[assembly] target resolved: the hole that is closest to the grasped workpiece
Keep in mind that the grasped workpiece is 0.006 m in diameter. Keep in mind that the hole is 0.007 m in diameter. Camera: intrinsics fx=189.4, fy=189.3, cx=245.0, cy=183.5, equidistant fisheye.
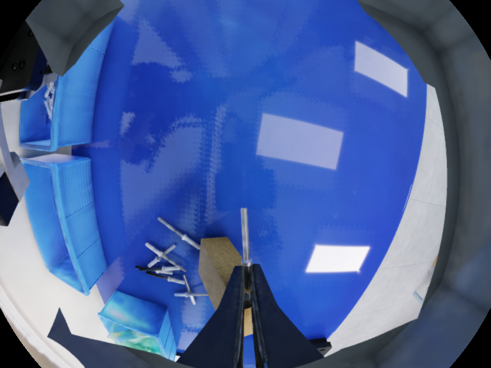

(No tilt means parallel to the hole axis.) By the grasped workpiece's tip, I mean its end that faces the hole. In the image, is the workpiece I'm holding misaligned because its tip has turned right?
Yes
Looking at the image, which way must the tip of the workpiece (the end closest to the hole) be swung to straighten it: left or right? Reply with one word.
left
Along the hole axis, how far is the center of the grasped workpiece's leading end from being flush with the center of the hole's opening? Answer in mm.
10 mm
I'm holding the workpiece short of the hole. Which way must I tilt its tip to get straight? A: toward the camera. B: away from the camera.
B
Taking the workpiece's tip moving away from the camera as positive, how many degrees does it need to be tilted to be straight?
5°
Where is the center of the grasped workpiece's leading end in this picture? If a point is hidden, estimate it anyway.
(248, 288)
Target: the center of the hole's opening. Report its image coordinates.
(243, 296)
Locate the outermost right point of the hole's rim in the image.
(249, 297)
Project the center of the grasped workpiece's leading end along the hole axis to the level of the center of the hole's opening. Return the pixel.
(245, 299)
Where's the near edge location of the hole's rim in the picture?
(242, 300)
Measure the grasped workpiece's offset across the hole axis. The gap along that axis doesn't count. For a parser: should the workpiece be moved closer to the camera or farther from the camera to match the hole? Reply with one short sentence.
It should be moved farther from the camera.
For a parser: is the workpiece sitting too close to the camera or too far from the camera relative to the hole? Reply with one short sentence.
It is too close to the camera.
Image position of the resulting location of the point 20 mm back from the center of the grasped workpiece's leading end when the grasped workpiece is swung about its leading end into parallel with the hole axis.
(255, 262)
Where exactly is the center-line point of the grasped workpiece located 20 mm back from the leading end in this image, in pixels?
(246, 259)
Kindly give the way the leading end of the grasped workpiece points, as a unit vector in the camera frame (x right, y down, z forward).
[0.05, 0.99, 0.12]
